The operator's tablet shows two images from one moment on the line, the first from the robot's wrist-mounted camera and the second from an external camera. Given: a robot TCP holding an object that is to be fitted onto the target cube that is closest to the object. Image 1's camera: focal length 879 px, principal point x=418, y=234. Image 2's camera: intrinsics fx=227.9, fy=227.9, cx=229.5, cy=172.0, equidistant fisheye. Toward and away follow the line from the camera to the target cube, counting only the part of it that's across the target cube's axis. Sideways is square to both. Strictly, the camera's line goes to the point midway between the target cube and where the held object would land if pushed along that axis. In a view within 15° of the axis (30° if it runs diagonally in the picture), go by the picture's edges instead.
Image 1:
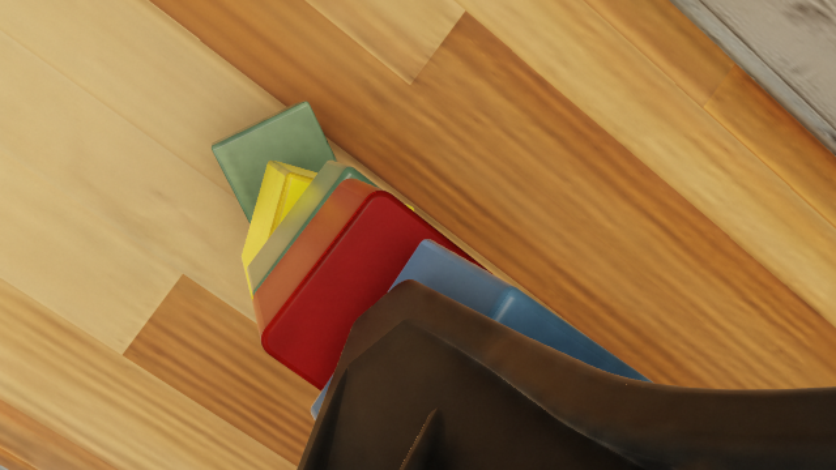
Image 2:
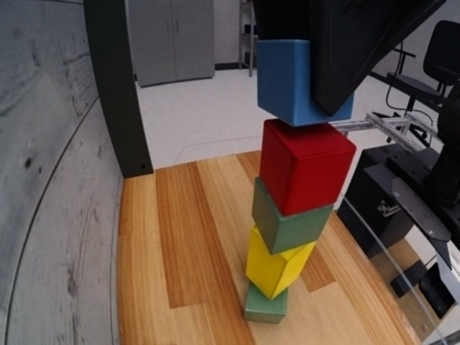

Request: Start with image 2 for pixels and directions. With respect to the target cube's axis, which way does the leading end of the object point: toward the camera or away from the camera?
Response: Toward
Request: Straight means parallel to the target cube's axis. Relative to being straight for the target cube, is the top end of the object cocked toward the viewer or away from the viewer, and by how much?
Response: Away from the viewer, 6°
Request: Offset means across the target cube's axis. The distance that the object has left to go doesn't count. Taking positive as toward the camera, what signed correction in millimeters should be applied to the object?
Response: +7.7 mm
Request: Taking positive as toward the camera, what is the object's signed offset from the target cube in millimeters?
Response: -7.7 mm
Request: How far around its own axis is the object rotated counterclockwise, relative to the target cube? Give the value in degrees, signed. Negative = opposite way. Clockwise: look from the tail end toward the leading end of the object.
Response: 4
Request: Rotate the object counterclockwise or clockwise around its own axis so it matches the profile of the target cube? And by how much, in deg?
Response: Clockwise, 4°
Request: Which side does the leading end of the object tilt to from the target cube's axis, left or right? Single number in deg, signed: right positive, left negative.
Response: 5
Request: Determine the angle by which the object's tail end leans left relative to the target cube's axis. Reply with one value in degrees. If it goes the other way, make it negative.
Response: 5
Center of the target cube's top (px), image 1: x=395, y=322
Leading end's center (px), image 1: x=442, y=369
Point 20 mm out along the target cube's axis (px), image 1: x=427, y=357
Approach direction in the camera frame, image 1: [-0.23, -0.12, 0.97]
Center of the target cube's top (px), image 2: x=309, y=132
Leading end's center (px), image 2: x=303, y=112
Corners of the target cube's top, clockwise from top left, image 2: x=261, y=119, x=318, y=114, x=360, y=148, x=296, y=158
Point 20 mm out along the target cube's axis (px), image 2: x=318, y=83
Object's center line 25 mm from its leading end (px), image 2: x=305, y=51
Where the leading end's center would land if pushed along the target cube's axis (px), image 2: x=301, y=122
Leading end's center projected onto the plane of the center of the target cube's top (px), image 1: x=435, y=361
